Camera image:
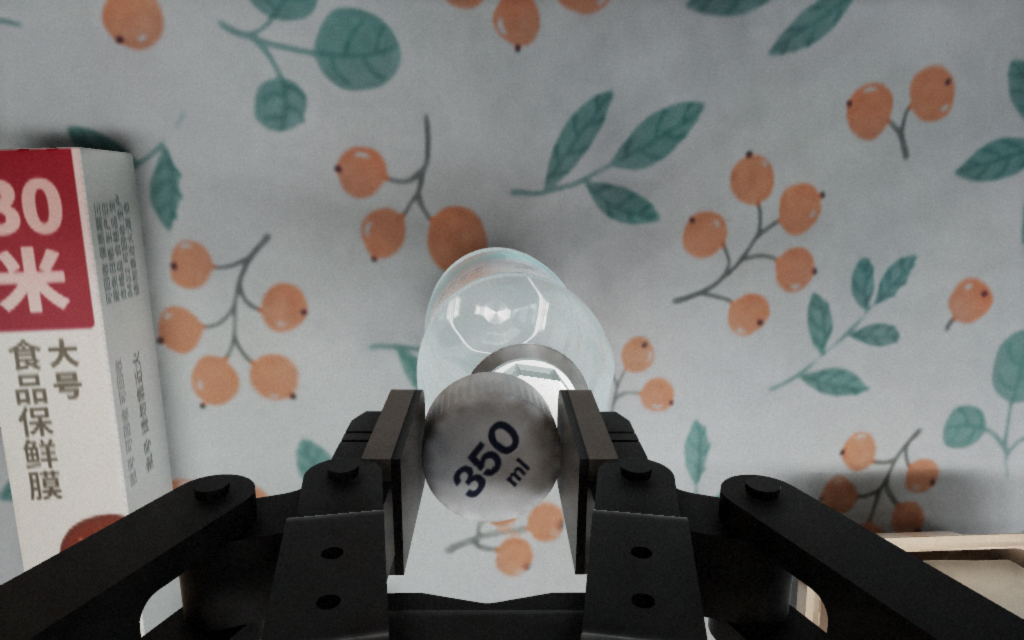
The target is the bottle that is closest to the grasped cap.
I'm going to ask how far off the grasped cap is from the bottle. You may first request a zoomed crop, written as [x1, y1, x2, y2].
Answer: [310, 230, 620, 540]
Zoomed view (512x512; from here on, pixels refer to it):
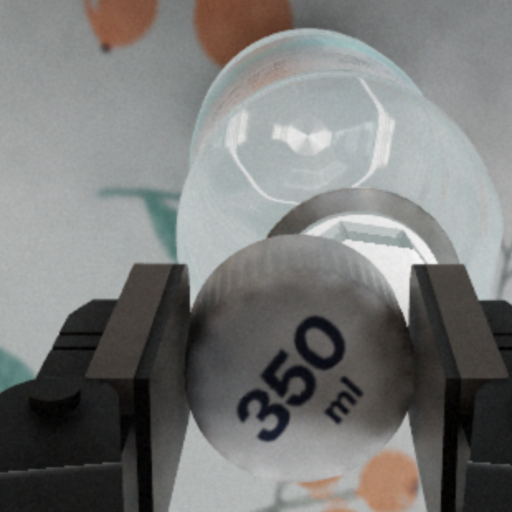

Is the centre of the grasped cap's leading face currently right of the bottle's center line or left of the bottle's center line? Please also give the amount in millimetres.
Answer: left, 10 mm

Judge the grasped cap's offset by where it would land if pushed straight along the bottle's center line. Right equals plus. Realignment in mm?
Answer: 10 mm

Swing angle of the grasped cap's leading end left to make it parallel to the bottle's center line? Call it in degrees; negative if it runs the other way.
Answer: 0

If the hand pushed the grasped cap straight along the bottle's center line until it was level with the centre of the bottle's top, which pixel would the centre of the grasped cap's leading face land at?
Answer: [295, 331]

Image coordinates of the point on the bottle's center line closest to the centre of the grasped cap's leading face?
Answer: [367, 327]

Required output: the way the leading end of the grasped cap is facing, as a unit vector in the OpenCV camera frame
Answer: [-0.09, -0.25, 0.96]

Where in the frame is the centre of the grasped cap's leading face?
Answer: [295, 335]

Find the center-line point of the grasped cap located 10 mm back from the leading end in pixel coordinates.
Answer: [299, 366]

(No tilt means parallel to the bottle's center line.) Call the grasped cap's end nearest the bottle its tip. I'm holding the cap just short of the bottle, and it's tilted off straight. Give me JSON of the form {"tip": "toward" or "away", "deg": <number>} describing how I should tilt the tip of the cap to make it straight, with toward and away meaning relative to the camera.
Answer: {"tip": "away", "deg": 4}

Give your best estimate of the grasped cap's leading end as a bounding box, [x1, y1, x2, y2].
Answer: [187, 233, 401, 433]

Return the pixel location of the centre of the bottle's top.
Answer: [366, 322]

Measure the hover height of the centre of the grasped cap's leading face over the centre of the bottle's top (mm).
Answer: 2 mm

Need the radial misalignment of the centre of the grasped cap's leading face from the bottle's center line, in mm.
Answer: 10 mm
